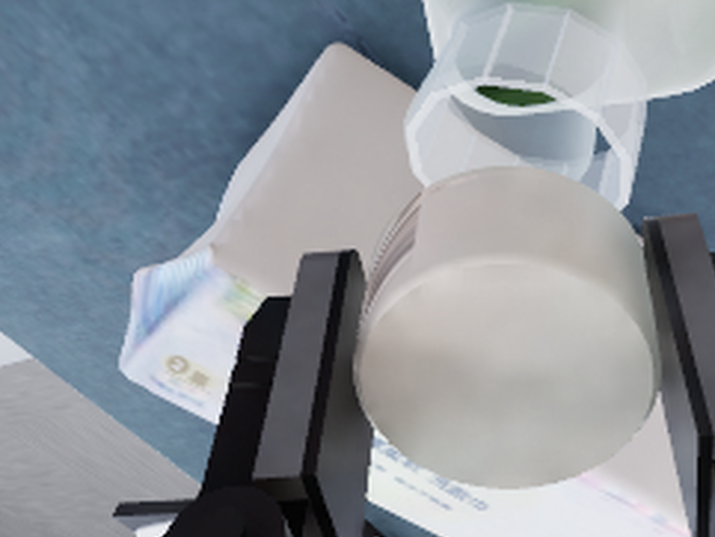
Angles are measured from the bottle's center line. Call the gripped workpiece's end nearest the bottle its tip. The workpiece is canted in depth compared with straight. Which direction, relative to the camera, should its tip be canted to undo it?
Toward the camera
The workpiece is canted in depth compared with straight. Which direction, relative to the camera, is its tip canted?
Away from the camera
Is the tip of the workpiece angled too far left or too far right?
Too far left
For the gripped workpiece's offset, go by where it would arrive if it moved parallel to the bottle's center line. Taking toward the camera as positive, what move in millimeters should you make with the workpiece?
8.7 mm
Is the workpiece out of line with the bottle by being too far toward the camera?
No
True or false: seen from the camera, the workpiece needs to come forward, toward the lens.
True
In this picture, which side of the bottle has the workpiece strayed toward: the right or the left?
It has strayed toward the right.
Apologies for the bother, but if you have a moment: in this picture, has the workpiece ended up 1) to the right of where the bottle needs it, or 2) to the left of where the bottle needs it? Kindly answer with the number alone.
1
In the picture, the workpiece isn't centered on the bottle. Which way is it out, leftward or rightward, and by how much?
Rightward, 3.8 mm
